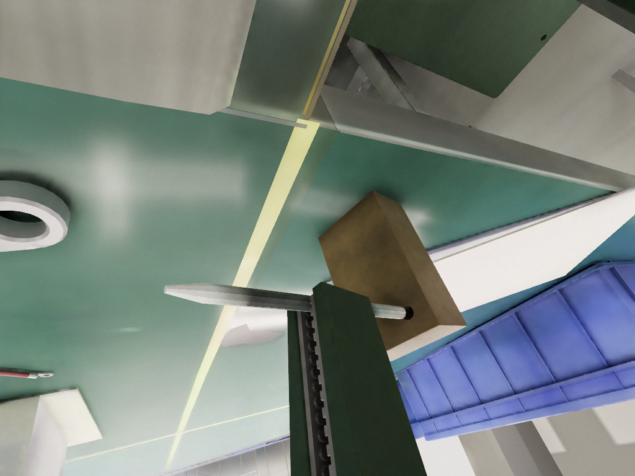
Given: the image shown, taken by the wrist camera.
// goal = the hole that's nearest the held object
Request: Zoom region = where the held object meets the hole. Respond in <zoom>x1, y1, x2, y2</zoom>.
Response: <zoom>350, 280, 450, 380</zoom>
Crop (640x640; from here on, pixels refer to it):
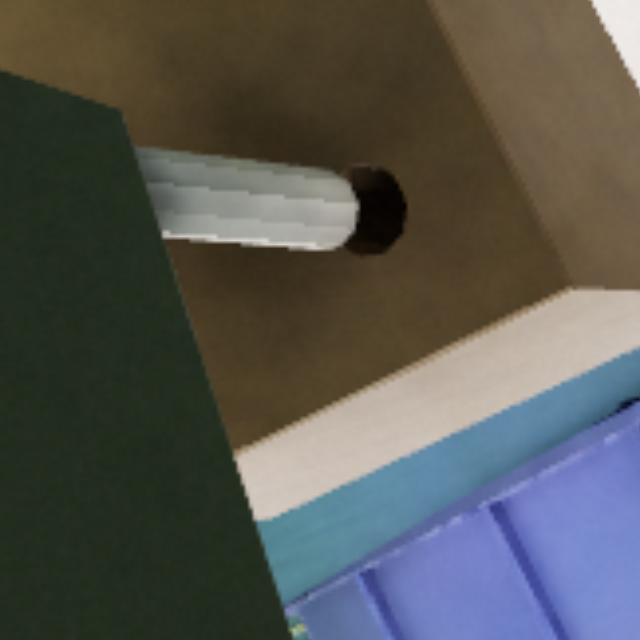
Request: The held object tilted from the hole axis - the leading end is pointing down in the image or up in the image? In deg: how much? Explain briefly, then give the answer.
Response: Leading end at (332, 210)
10 mm back along its center line: (248, 201)
If it were straight, that would be at (253, 204)
The difference has a component of 2.4 px up in the image
At about 15.17 px/mm, that's 2.4 / 15.17 = 0.2 mm
Its back end leans asin(0.2 / 10) = 1° that way, so its leading end points down in the image
=> 1° down
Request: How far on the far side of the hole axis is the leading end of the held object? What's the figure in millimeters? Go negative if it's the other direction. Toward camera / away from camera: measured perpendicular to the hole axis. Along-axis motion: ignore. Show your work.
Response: Leading end at (332, 210), hole at (365, 209)
Gap along the axis ≈ 0.7 mm
Pushed straight in, it lands at (338, 210)
Its miss has a component of 27.1 px away from the camera
Scale that way ≈ 12.55 px/mm
Offset = 27.1 / 12.55 = 2.2 mm
=> 2.2
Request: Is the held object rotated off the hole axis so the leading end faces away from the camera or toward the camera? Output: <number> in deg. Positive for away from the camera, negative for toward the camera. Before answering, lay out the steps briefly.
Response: Leading end at (332, 210)
10 mm back along its center line: (248, 201)
If it were straight, that would be at (253, 204)
The difference has a component of 4.6 px away from the camera
At about 12.59 px/mm, that's 4.6 / 12.59 = 0.4 mm
Its back end leans asin(0.4 / 10) = 2° that way, so its leading end points toward the camera
=> -2
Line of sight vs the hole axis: 31°
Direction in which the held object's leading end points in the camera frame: [0.74, 0.21, 0.64]
